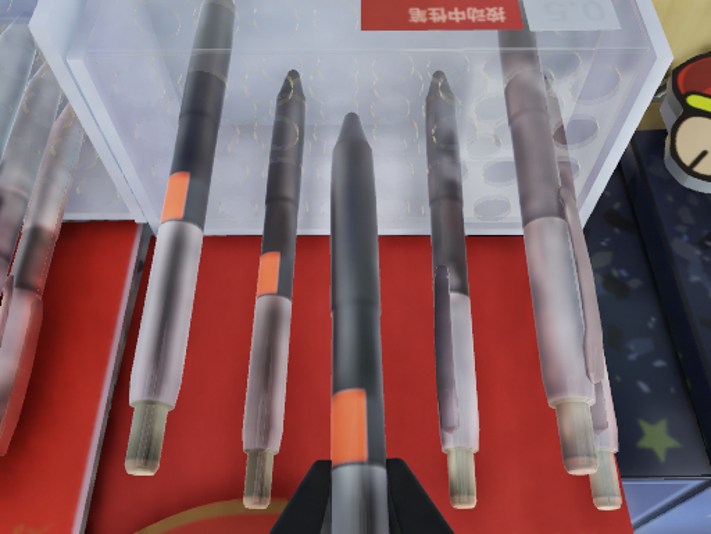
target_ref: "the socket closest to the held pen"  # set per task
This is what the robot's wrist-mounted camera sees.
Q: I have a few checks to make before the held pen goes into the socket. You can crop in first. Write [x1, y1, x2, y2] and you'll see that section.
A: [290, 30, 470, 210]
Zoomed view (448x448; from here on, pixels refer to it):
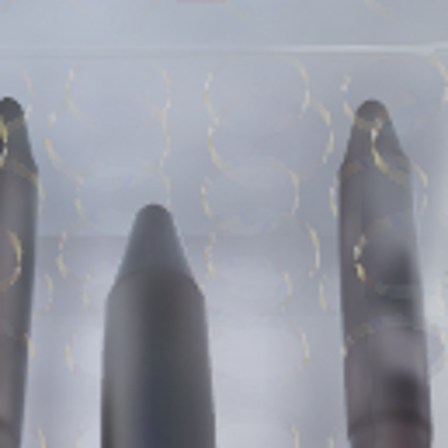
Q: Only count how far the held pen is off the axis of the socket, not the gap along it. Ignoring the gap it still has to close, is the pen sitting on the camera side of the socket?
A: No
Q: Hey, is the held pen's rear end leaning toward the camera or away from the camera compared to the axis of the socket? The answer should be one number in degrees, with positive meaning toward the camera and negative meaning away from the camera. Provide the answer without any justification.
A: 0.4
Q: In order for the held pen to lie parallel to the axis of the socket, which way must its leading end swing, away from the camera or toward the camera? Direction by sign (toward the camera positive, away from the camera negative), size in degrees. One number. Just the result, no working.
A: 0.4
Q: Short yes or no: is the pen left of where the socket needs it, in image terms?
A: No
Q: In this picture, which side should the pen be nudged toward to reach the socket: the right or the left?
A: It should be nudged toward the left.
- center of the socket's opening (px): (107, 144)
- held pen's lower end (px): (153, 211)
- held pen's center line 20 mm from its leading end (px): (156, 358)
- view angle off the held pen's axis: 43.2 degrees
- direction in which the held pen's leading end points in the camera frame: [-0.02, -0.84, 0.54]
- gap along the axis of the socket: 8.9 mm
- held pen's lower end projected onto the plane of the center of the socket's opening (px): (154, 151)
